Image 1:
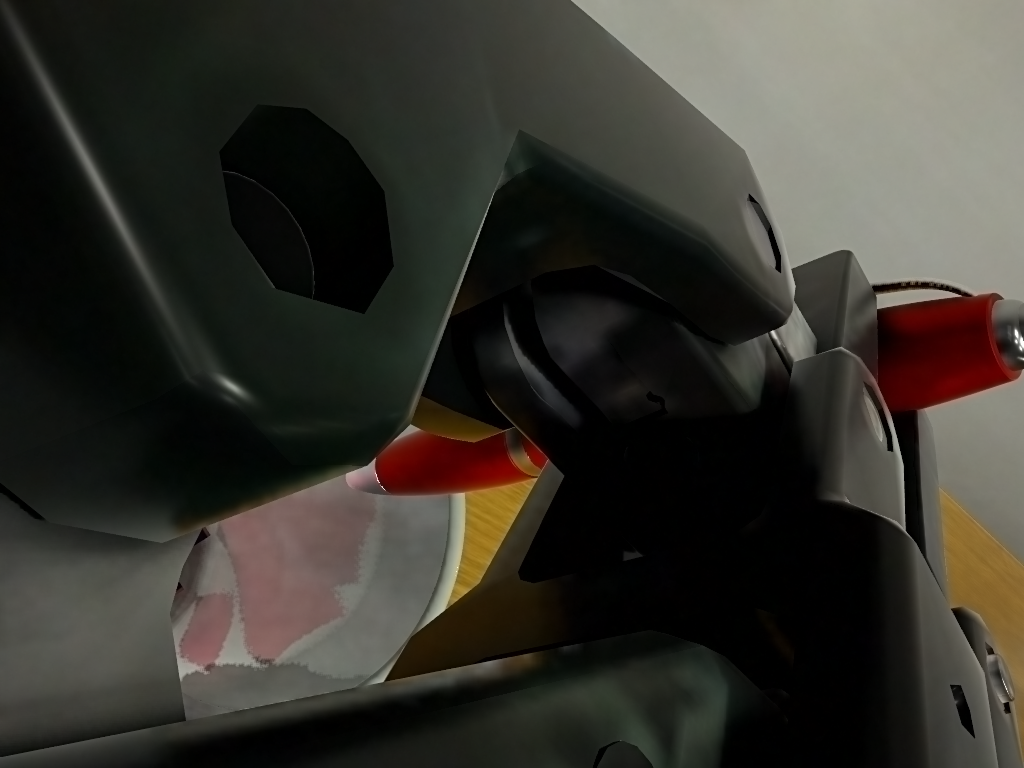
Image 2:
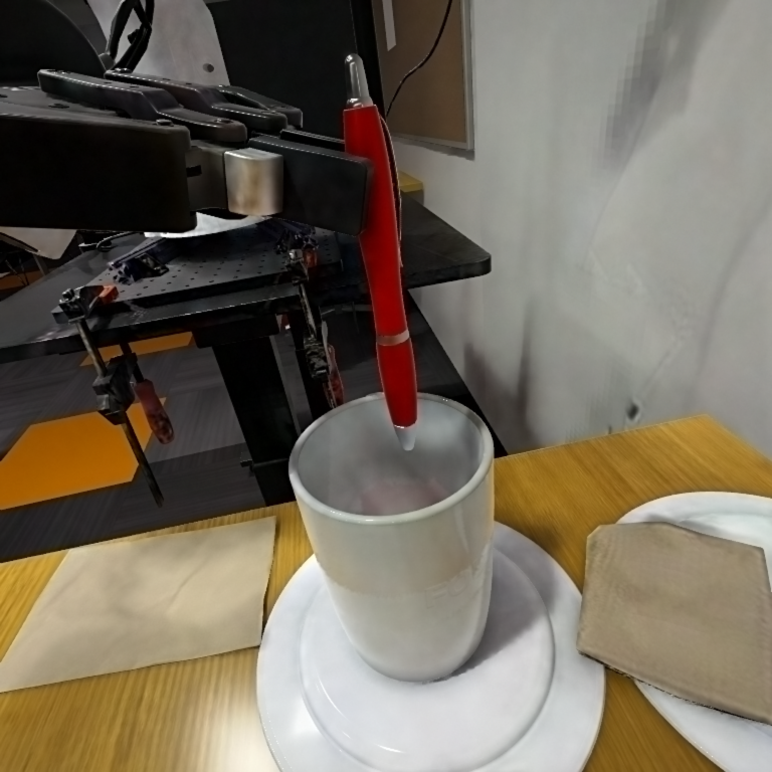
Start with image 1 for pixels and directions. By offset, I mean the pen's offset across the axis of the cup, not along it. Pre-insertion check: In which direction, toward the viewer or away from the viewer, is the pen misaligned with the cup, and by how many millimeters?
Away from the viewer, 12.0 mm
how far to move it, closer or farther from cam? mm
closer, 12.0 mm
